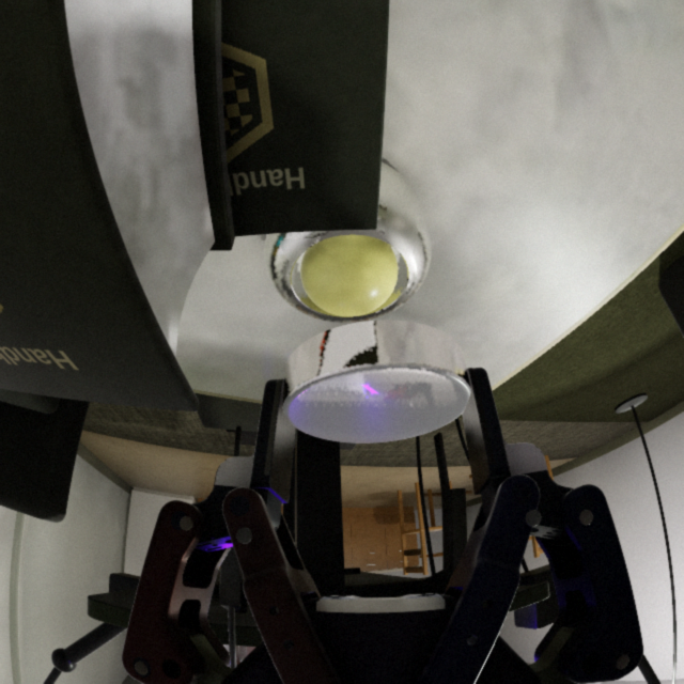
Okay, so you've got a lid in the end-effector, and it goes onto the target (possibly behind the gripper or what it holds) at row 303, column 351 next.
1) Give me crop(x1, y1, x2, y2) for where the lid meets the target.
crop(250, 200, 510, 460)
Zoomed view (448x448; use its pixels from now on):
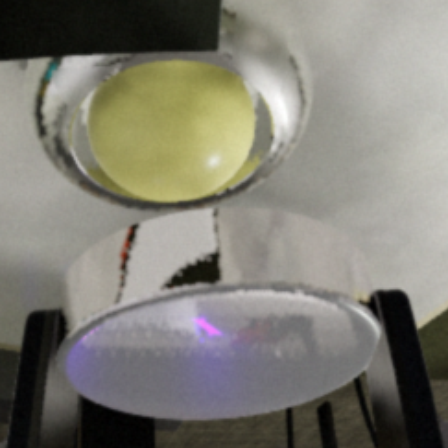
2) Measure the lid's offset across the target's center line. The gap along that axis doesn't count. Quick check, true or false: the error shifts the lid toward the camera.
False
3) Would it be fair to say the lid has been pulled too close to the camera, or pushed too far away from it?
pushed
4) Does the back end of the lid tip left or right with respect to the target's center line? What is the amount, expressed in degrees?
0.6 degrees left
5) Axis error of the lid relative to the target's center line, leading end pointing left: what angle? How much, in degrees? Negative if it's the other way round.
-0.6
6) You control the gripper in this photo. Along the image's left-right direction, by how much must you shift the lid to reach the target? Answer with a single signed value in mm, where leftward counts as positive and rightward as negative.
+6.5 mm
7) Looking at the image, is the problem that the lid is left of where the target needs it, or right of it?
It's right of it.
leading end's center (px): (215, 303)
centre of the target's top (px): (175, 178)
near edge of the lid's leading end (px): (212, 208)
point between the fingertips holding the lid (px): (218, 305)
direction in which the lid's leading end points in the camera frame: [-0.03, -0.82, 0.57]
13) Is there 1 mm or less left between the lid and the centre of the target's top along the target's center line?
no
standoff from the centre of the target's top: 32.2 mm
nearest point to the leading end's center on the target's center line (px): (183, 300)
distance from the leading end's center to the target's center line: 6.9 mm
